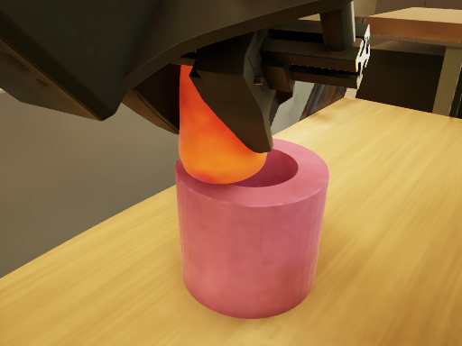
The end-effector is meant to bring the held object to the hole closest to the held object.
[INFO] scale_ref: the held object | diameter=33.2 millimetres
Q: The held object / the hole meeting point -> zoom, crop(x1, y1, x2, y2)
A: crop(90, 40, 350, 300)
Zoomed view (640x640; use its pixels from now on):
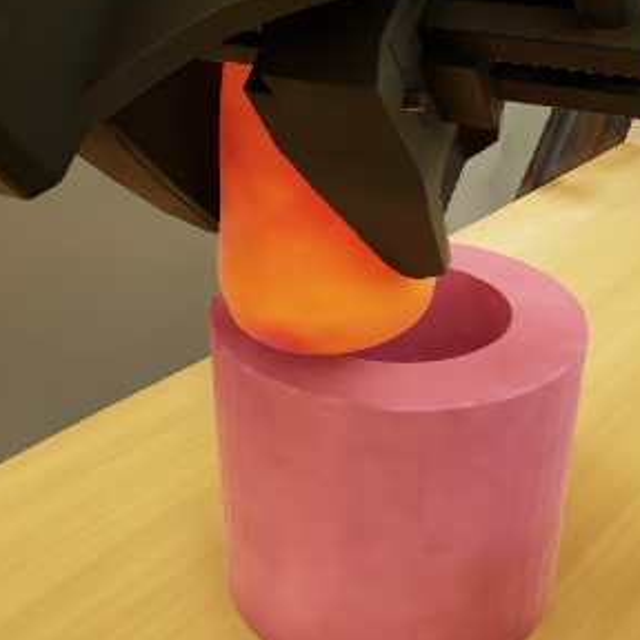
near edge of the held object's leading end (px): (327, 361)

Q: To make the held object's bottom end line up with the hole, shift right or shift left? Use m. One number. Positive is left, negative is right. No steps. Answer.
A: -0.0104
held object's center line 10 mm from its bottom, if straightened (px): (331, 237)

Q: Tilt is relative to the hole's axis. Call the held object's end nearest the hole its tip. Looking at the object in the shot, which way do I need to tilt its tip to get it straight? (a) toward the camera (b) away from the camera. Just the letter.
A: a

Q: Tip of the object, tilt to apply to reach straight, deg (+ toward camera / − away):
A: 10°
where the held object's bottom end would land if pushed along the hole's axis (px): (330, 311)
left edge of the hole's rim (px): (283, 304)

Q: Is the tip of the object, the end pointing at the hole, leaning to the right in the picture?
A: Yes

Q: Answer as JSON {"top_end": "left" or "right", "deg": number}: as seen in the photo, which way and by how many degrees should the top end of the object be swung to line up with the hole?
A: {"top_end": "right", "deg": 4}
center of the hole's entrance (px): (397, 306)
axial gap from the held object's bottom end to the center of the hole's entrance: 0.0026 m
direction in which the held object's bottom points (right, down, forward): [0.06, 0.79, 0.60]
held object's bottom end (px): (330, 297)
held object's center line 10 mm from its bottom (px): (326, 242)
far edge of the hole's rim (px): (395, 260)
